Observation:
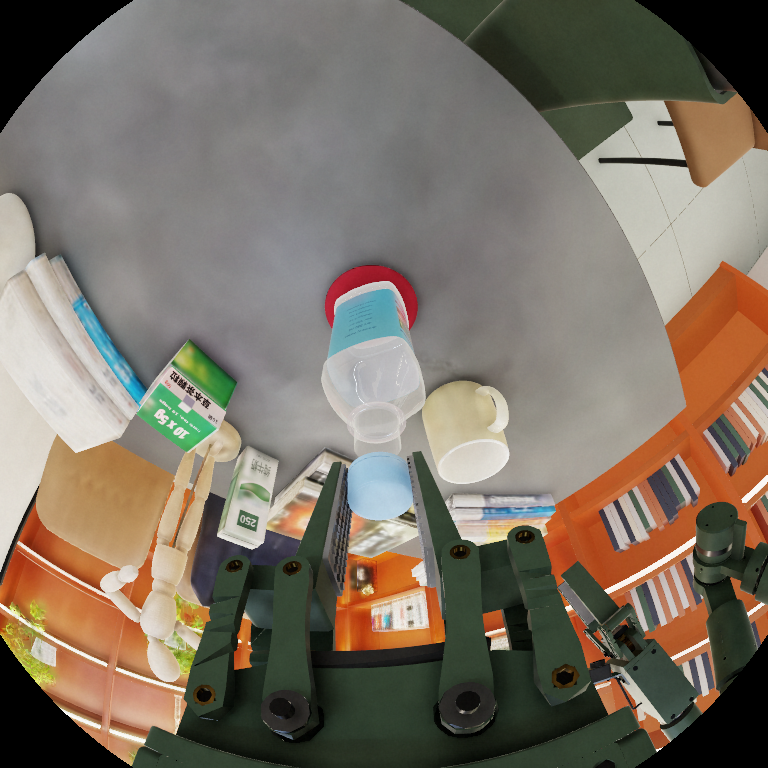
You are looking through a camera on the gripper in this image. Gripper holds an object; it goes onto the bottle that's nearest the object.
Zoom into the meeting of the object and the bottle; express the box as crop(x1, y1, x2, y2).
crop(290, 340, 470, 520)
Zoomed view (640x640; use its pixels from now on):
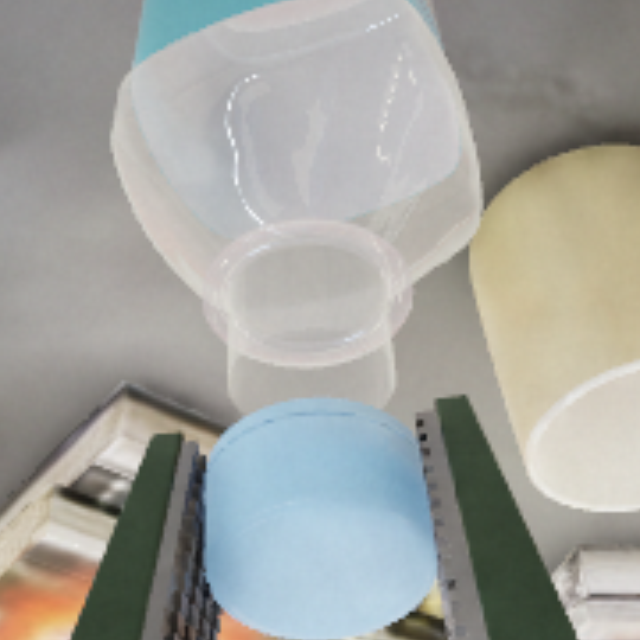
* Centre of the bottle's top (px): [307, 301]
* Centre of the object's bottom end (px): [316, 476]
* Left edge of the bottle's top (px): [201, 305]
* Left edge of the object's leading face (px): [205, 481]
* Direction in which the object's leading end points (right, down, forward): [-0.06, -0.50, 0.86]
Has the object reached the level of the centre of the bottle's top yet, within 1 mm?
No
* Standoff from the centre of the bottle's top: 31.2 mm
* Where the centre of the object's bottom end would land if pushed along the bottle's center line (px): [308, 316]
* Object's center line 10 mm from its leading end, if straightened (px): [319, 535]
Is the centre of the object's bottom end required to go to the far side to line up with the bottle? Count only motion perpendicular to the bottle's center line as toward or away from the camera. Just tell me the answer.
No
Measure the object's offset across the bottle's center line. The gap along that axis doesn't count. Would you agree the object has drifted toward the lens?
No
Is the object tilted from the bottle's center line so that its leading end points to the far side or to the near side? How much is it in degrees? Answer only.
Far side, 9.1°
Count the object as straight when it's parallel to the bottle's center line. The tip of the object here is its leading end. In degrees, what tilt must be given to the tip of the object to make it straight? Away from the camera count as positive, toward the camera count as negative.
-9.1°
